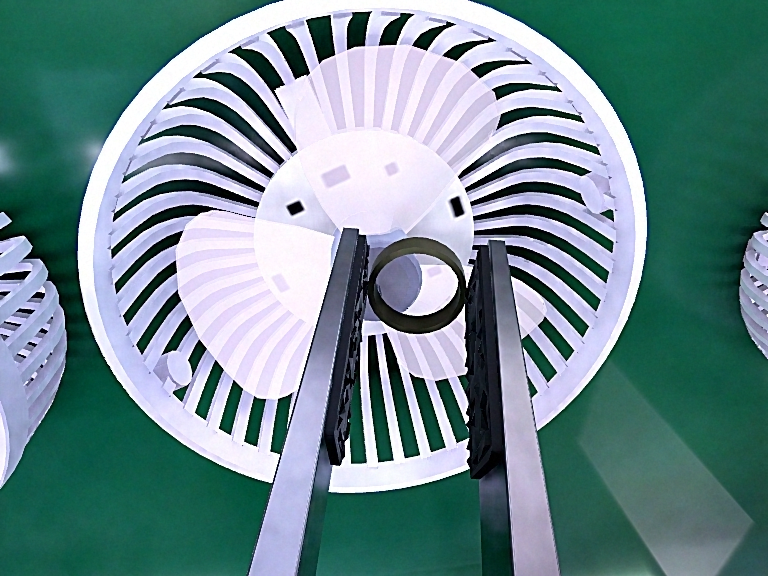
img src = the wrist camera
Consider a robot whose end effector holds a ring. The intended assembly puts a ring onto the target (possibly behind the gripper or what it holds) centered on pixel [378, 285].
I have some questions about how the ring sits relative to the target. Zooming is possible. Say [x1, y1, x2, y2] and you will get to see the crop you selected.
[320, 120, 590, 390]
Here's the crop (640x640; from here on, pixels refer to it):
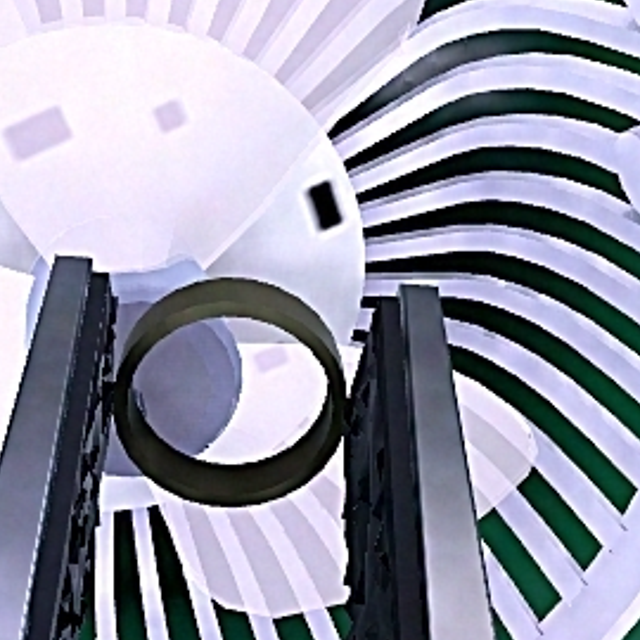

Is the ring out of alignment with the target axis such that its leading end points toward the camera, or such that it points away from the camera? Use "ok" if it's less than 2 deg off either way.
away
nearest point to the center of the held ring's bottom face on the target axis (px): (146, 430)
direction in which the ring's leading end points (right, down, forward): [0.08, -0.48, 0.87]
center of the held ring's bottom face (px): (229, 381)
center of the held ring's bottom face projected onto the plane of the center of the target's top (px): (215, 346)
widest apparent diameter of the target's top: 210 px
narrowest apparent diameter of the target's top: 182 px

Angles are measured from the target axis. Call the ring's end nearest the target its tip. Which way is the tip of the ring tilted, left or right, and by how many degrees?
Right, 11 degrees

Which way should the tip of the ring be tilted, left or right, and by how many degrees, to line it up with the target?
Left, 11 degrees
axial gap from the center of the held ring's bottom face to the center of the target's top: 1.0 cm
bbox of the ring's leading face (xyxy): [118, 277, 342, 475]
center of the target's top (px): (137, 392)

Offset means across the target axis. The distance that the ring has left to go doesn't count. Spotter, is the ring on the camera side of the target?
Yes
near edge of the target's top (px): (106, 300)
